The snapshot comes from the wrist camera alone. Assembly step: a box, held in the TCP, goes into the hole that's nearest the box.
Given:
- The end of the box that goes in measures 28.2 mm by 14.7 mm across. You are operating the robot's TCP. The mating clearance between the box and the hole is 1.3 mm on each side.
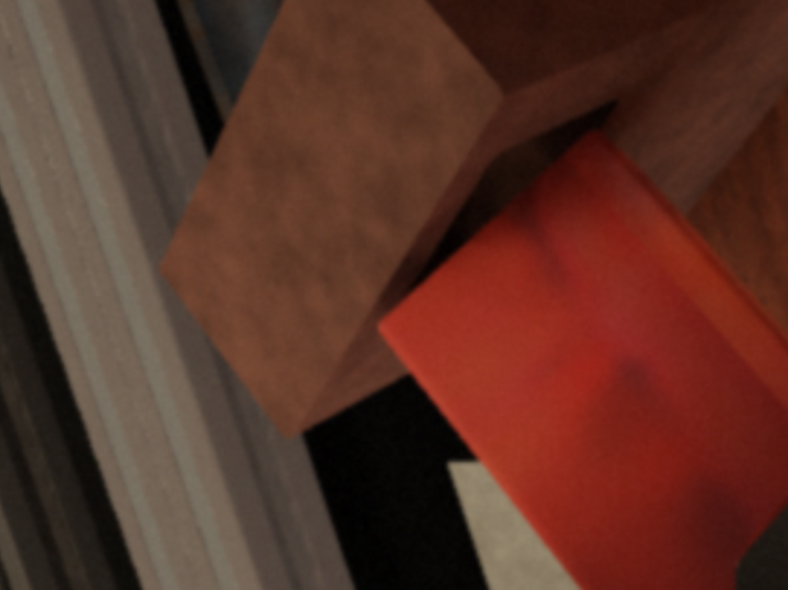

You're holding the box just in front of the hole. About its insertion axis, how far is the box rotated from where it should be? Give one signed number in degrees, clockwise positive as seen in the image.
+42°
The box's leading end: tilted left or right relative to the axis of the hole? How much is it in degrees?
right, 1 degree
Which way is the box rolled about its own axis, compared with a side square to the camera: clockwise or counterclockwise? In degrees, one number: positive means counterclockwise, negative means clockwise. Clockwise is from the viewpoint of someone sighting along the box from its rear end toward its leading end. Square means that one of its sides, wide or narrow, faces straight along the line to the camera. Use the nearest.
8
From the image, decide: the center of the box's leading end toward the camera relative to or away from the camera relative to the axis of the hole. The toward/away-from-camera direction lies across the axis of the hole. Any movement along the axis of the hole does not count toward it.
toward
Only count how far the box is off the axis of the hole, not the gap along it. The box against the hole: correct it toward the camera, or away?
away
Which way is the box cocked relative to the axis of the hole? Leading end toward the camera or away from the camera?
away
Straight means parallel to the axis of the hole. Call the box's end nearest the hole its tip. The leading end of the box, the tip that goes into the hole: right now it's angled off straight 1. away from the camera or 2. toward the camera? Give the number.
1
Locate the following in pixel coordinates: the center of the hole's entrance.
(497, 220)
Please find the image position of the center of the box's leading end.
(505, 237)
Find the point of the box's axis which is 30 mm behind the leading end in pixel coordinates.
(696, 480)
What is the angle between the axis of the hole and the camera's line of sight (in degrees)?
75 degrees
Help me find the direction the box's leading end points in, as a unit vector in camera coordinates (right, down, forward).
[-0.60, -0.70, 0.39]
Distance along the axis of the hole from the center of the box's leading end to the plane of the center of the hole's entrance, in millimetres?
2.6 mm
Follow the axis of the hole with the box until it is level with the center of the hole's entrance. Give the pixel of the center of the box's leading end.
(489, 217)
